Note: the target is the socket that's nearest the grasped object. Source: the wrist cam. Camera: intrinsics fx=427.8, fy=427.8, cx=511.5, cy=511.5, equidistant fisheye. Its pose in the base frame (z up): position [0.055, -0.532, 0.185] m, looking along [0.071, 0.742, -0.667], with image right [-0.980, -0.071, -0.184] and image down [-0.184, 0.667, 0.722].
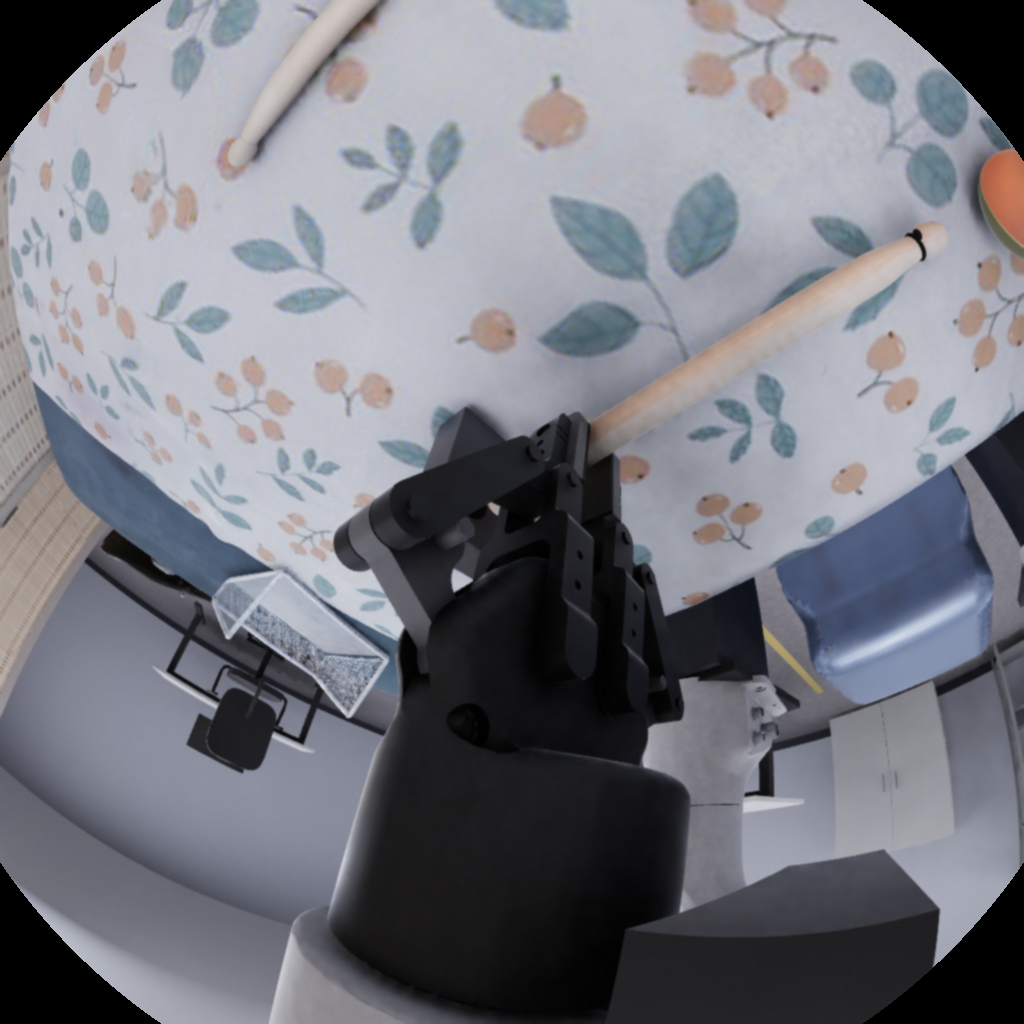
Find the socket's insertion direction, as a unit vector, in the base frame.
[0.69, 0.72, 0.00]

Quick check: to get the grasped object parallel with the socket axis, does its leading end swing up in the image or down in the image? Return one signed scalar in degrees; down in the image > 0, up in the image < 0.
-4

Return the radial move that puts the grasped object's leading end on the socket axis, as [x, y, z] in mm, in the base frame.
[5.2, -4.9, 0.9]

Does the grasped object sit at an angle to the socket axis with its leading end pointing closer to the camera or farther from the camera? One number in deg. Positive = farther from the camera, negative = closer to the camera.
-6

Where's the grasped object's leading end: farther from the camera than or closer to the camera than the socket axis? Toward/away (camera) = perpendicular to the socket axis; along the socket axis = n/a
farther

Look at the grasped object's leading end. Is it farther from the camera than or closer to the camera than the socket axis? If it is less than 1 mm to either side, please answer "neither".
farther
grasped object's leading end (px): x=493, y=505
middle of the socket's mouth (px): x=473, y=502
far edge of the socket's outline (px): x=483, y=496
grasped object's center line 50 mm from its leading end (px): x=583, y=448
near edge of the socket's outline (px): x=462, y=507
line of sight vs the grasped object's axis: 59°
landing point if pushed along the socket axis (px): x=484, y=509
